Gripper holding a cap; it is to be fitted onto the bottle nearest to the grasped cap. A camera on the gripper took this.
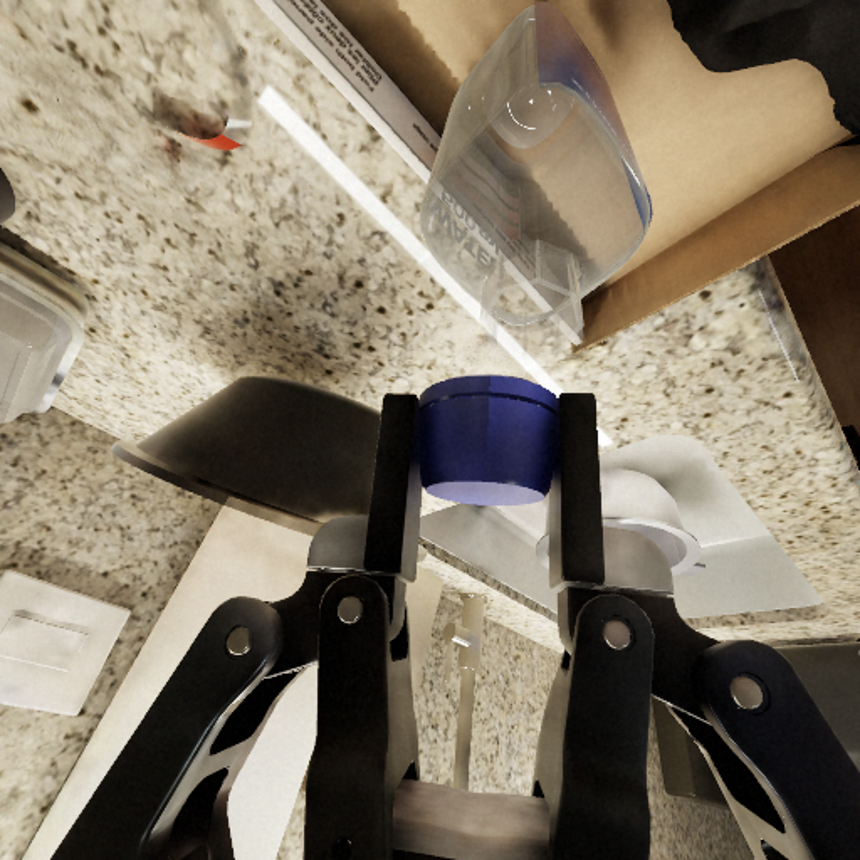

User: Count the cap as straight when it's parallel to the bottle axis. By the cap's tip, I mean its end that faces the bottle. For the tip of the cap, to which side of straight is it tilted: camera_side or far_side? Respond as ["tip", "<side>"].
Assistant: ["tip", "camera_side"]
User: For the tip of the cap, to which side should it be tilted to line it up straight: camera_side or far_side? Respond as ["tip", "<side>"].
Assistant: ["tip", "far_side"]
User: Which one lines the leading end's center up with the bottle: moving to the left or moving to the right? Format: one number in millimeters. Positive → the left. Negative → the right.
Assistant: -9.6
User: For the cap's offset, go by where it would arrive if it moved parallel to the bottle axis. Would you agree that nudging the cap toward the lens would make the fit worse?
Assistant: No
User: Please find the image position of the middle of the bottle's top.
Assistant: [530, 323]
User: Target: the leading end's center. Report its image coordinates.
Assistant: [487, 401]
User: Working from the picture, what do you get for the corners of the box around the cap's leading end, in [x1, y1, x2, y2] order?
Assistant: [419, 370, 559, 425]
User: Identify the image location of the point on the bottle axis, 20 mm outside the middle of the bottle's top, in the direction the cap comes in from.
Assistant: [531, 379]
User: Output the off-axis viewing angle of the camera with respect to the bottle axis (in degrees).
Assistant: 38
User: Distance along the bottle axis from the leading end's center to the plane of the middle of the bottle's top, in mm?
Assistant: 25.2 mm
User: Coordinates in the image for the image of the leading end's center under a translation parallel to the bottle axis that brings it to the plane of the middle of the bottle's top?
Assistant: [492, 330]
